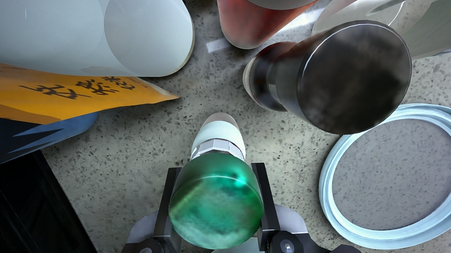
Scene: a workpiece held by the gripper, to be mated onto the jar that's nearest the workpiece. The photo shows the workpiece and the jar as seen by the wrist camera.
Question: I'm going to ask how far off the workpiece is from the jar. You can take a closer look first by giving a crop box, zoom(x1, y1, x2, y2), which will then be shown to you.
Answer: zoom(140, 103, 290, 253)
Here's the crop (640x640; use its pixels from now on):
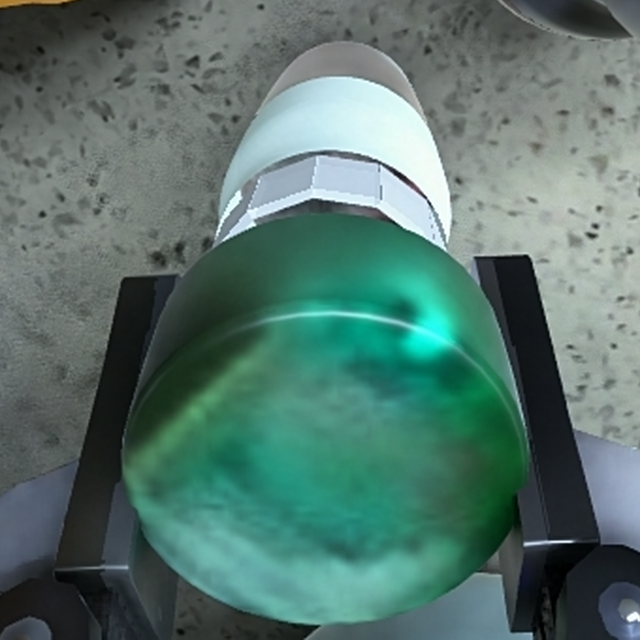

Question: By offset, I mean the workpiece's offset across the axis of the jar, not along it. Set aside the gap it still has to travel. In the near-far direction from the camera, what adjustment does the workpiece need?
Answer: Move it farther from the camera.

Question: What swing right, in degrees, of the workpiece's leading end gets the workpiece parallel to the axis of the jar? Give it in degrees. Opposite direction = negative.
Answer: 2

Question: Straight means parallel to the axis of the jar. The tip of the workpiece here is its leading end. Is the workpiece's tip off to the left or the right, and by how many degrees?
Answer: The left, 2°

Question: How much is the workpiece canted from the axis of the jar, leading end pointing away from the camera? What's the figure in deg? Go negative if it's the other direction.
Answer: -6

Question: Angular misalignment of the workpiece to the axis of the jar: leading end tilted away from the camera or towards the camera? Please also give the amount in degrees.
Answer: Towards, 6 degrees

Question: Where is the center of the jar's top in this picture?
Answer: (327, 309)

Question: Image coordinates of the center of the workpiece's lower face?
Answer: (329, 366)

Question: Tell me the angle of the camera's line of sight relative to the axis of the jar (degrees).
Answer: 29 degrees

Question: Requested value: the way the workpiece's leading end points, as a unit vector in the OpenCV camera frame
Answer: [-0.02, -0.36, 0.93]

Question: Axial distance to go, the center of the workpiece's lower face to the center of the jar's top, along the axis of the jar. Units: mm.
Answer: 17.3 mm

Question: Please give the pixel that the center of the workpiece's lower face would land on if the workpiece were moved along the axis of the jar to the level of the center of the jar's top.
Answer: (335, 296)

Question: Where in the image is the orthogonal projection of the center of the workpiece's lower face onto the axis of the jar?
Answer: (320, 382)
